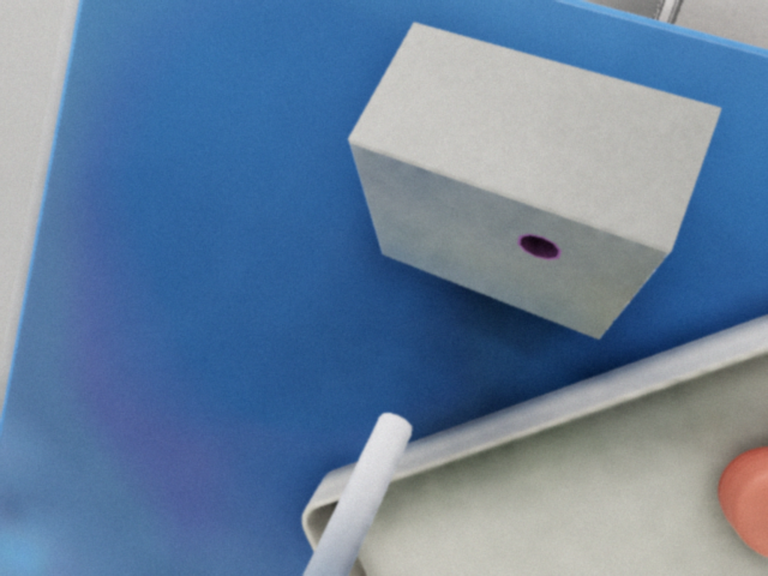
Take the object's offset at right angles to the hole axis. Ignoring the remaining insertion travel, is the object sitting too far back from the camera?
No.

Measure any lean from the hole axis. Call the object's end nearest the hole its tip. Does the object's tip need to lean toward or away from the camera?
It needs to lean toward the camera.

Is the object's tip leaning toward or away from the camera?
It's leaning away from the camera.

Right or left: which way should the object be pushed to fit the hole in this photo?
It should be pushed to the right.
